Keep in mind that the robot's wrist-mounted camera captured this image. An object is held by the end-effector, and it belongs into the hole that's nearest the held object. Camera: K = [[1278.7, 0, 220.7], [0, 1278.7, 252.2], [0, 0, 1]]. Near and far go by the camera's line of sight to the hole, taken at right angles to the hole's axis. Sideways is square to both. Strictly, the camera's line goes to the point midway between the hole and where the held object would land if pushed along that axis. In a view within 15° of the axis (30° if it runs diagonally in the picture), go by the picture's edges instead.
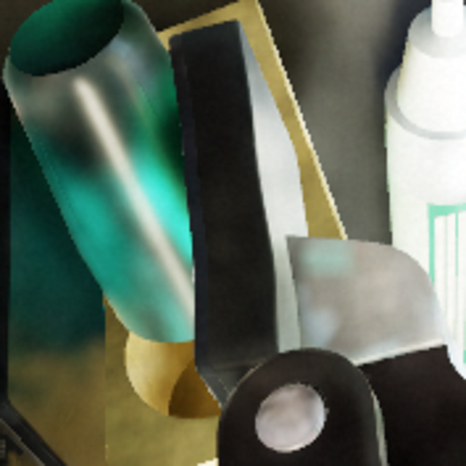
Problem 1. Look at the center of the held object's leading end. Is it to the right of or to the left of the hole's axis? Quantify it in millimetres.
Right, 2.1 mm

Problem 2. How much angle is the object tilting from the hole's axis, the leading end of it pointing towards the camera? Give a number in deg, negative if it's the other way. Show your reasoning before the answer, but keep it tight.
If it were straight, the object would be seen about 38° from end-on
It's seen about 45° from end-on
Its back end leans 45 - 38 = 7° further from the camera, so its leading end points nearer to the camera
Answer: 7

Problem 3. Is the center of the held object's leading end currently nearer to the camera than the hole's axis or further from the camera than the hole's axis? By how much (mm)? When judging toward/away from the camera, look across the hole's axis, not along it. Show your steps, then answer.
Leading end at (190, 274), hole at (207, 341)
Gap along the axis ≈ 10.0 mm
Pushed straight in, it lands at (217, 321)
Its miss has a component of 11.6 px further from the camera
Scale that way ≈ 7.3 px/mm
Offset = 11.6 / 7.3 = 1.6 mm
Answer: Further, 1.6 mm

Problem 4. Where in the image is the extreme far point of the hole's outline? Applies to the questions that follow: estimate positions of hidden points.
(172, 281)

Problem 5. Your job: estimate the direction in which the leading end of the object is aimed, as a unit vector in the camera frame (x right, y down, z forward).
[0.33, 0.63, 0.70]
